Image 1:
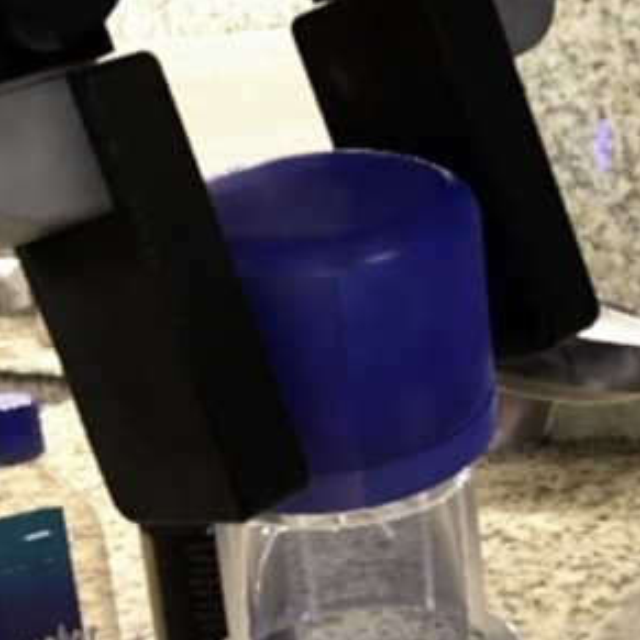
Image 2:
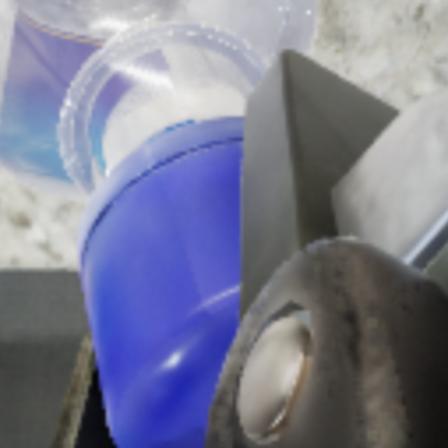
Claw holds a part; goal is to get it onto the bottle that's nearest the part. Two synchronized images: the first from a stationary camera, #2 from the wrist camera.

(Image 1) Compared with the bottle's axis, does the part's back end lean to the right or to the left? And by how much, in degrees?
left, 1°

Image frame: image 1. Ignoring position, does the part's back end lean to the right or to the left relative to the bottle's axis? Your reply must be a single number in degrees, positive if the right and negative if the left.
-1

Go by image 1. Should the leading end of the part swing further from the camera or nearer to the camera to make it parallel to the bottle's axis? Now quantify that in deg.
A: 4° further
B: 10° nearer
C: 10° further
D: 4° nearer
B

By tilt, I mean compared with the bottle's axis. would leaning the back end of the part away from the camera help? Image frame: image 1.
yes
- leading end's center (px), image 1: [335, 430]
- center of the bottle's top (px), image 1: [343, 483]
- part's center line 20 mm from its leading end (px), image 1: [310, 231]
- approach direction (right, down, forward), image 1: [0.10, 0.96, 0.27]
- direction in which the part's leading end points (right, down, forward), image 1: [0.10, 0.89, 0.44]
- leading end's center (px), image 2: [213, 227]
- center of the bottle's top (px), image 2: [204, 199]
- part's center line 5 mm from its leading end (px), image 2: [225, 258]
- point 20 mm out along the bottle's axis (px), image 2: [246, 308]
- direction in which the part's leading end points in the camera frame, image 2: [-0.29, -0.58, 0.76]
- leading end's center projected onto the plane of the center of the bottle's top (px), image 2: [203, 202]
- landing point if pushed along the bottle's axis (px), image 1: [341, 485]
